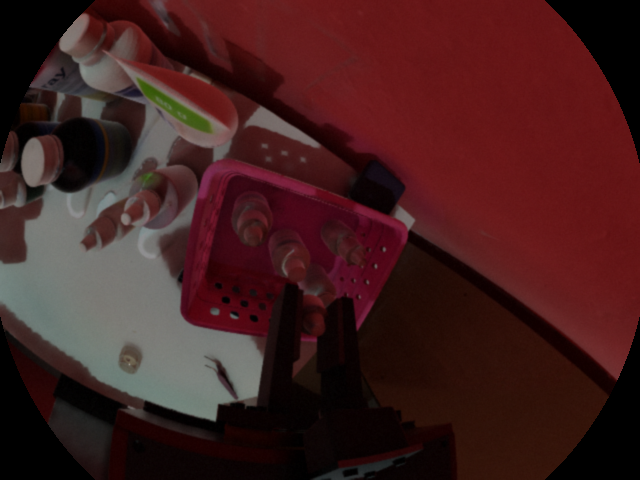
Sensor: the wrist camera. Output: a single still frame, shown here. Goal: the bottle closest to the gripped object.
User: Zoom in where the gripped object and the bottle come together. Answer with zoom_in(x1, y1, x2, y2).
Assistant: zoom_in(250, 250, 390, 390)
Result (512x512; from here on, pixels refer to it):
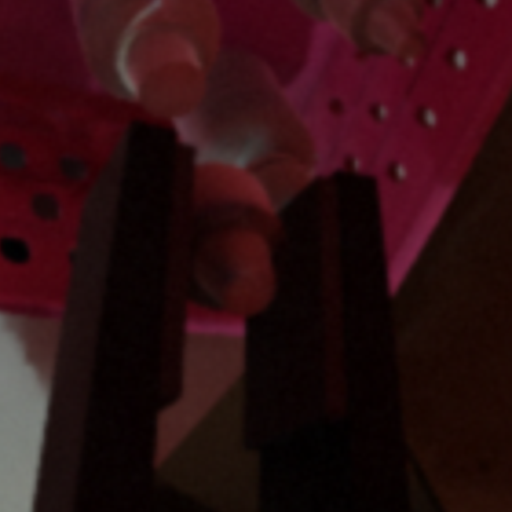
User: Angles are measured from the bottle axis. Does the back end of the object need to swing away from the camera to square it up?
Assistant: Yes
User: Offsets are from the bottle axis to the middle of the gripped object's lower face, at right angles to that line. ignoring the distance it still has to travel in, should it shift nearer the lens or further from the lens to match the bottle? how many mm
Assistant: nearer the lens, 2.4 mm
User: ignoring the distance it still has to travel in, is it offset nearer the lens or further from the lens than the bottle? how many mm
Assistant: further from the lens, 2.4 mm
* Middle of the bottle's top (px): [172, 90]
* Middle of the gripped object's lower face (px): [208, 217]
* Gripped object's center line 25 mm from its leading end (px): [247, 292]
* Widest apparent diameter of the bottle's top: 69 px
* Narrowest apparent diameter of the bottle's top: 57 px
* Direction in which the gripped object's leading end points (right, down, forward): [-0.26, -0.12, 0.96]
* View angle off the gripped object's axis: 27.2°
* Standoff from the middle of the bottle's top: 34.2 mm
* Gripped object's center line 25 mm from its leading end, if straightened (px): [254, 330]
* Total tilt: 16.0°
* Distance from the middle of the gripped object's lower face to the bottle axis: 3.6 mm
